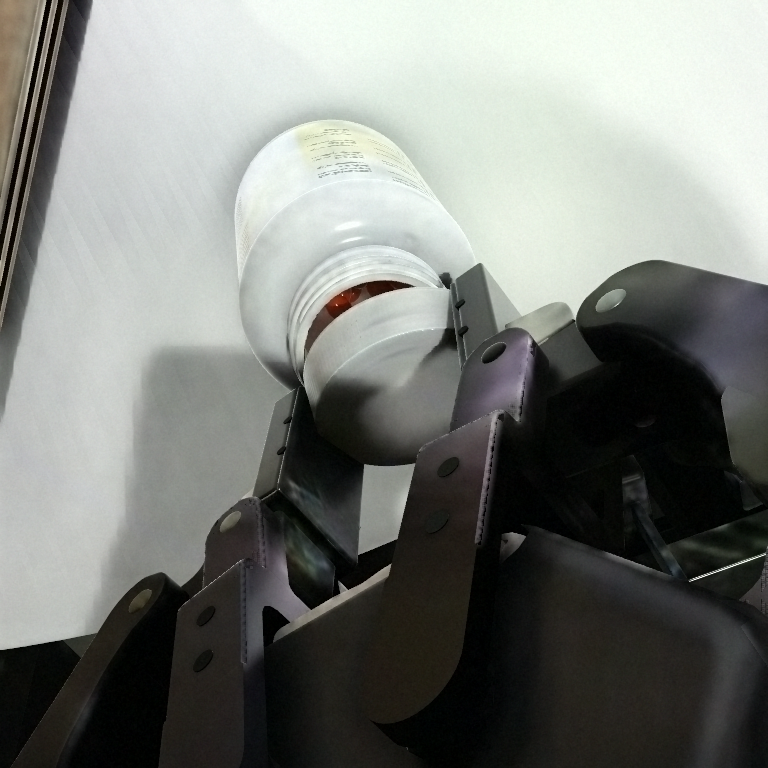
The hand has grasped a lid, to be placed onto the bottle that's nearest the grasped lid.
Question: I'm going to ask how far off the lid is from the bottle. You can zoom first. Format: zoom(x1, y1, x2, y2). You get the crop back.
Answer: zoom(220, 210, 560, 550)
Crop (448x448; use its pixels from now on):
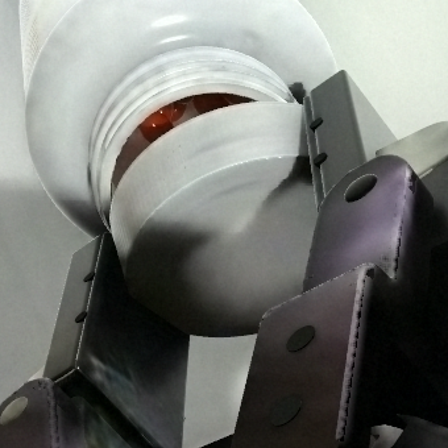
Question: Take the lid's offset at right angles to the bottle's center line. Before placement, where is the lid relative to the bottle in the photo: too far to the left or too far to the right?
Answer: It's too far to the right.
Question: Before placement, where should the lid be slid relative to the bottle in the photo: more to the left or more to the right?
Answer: It should be slid more to the left.
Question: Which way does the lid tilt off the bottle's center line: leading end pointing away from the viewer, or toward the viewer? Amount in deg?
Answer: toward, 20°
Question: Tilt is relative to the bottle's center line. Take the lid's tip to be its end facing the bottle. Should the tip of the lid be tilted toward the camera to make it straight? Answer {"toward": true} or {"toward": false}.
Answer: {"toward": false}
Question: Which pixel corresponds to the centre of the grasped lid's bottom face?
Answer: [239, 200]
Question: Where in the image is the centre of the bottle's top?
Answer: [210, 186]
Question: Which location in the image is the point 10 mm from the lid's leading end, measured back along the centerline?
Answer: [255, 248]
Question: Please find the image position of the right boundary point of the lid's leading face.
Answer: [363, 156]
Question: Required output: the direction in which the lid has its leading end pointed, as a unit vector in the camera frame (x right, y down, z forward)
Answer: [-0.23, -0.72, 0.65]
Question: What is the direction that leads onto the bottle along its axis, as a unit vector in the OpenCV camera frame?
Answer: [-0.16, -0.47, 0.87]
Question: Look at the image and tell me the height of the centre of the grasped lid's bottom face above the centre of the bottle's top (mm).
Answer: 7.0 mm
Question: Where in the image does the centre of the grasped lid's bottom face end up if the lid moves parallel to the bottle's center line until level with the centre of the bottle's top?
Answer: [231, 180]
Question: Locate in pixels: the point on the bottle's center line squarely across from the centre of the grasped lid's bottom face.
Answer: [217, 206]
